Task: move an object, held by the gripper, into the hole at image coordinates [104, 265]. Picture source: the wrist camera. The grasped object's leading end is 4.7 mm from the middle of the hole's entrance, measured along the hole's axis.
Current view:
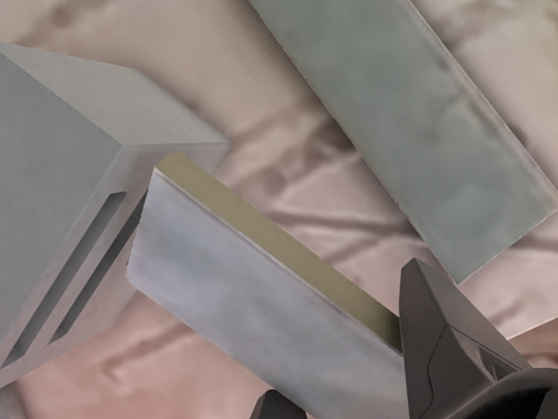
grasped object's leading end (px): (145, 218)
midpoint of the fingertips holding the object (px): (347, 344)
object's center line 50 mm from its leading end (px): (332, 356)
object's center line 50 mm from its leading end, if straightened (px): (330, 358)
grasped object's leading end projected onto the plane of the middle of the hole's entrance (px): (127, 205)
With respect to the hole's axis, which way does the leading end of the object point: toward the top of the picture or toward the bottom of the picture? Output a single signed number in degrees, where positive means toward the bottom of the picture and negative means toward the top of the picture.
1
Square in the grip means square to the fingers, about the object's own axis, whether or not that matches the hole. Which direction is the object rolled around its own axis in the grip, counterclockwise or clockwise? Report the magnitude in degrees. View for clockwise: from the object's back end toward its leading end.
counterclockwise, 25°
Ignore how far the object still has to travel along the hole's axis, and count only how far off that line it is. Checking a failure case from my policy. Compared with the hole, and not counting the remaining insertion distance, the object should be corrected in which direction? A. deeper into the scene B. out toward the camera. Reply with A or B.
A
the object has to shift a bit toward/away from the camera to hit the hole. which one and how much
away, 15.9 mm
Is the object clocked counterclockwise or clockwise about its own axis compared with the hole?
counterclockwise
